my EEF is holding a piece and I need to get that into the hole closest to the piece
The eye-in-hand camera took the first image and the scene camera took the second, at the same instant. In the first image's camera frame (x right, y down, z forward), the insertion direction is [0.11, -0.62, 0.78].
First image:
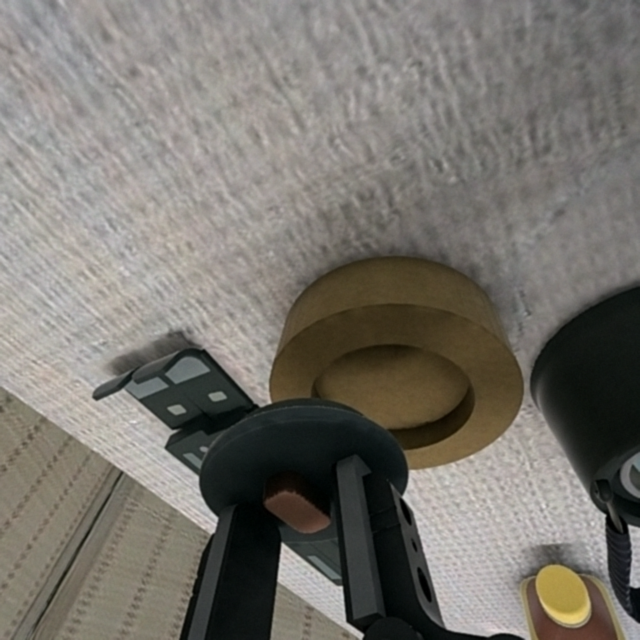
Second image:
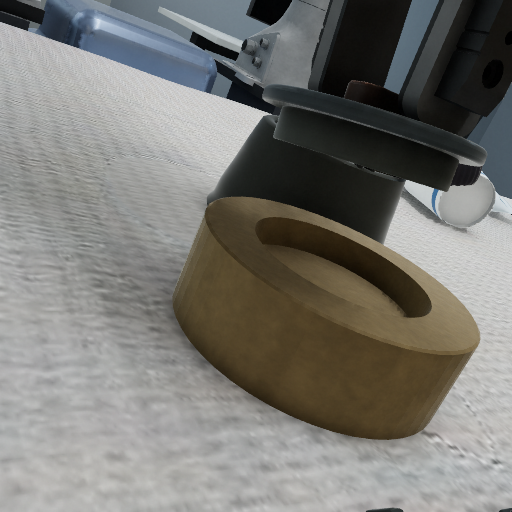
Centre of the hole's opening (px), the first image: [390, 404]
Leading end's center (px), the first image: [304, 453]
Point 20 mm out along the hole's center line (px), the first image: [391, 446]
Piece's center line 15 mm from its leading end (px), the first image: [305, 496]
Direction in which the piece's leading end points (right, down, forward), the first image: [-0.05, -0.55, 0.83]
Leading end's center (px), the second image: [358, 164]
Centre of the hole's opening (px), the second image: [343, 262]
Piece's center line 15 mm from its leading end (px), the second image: [377, 110]
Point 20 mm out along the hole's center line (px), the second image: [369, 211]
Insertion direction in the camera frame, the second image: [-0.38, 0.86, 0.34]
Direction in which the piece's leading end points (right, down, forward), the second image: [-0.29, 0.93, 0.20]
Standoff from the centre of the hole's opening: 36.9 mm
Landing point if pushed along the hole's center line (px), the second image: [303, 279]
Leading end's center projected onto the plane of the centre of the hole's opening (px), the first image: [317, 369]
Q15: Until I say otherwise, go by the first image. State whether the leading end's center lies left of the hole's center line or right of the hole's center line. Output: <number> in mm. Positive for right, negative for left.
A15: -29.5
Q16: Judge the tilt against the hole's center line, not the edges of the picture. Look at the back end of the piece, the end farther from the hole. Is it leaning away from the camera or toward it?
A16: Toward it
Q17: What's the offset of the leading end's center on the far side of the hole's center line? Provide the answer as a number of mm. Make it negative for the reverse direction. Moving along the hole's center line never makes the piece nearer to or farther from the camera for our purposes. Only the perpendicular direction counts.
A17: -17.4
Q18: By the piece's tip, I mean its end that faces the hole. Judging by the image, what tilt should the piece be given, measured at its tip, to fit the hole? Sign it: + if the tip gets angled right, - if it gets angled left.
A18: 9°
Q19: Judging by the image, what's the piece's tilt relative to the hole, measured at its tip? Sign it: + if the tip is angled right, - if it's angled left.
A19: -9°
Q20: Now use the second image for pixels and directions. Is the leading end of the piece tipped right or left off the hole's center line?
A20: Right
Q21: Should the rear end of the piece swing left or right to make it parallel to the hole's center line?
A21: Right
